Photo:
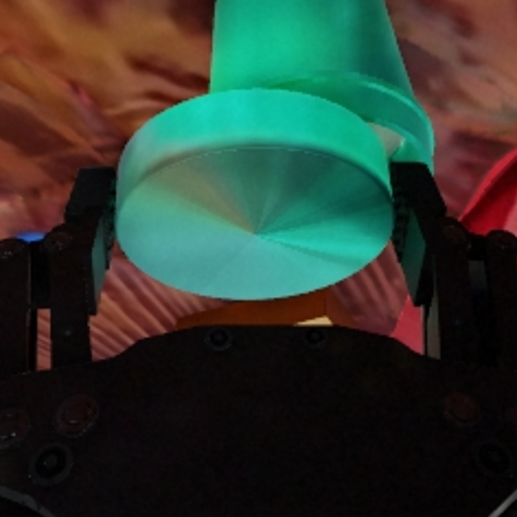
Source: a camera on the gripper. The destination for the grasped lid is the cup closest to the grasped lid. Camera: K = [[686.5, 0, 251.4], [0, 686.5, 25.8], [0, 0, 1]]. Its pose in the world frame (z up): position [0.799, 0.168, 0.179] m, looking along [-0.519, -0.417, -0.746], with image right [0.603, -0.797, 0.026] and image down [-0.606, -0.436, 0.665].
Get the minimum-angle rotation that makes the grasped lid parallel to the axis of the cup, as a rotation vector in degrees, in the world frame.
[-1, 0, 0]
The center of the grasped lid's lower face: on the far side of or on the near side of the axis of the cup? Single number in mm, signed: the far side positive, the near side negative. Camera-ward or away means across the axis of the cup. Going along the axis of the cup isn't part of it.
-10
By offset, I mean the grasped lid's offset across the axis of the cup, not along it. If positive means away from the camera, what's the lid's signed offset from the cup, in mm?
-10 mm
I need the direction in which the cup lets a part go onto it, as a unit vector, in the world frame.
[0.00, 0.00, -1.00]
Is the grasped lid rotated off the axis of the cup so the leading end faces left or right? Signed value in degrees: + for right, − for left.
-0.4
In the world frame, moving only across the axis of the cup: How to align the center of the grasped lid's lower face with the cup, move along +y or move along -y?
-y
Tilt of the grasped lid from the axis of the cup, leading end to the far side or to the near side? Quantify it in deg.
near side, 0.5 degrees
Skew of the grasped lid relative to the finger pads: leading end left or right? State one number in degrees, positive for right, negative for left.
-0.1
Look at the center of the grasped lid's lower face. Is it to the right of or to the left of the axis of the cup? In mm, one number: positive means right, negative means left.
-16
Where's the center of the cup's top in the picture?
[318, 187]
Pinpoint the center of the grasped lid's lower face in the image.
[253, 179]
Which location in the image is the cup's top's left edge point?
[204, 195]
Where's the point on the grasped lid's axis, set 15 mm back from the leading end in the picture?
[255, 233]
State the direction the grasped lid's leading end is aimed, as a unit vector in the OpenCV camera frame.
[-0.03, -0.67, 0.74]
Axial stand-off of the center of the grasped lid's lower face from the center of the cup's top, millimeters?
4 mm
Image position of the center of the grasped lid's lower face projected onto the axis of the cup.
[320, 198]
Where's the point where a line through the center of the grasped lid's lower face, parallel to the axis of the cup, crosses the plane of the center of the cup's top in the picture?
[252, 167]
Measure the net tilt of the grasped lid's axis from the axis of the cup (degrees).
0.6 degrees
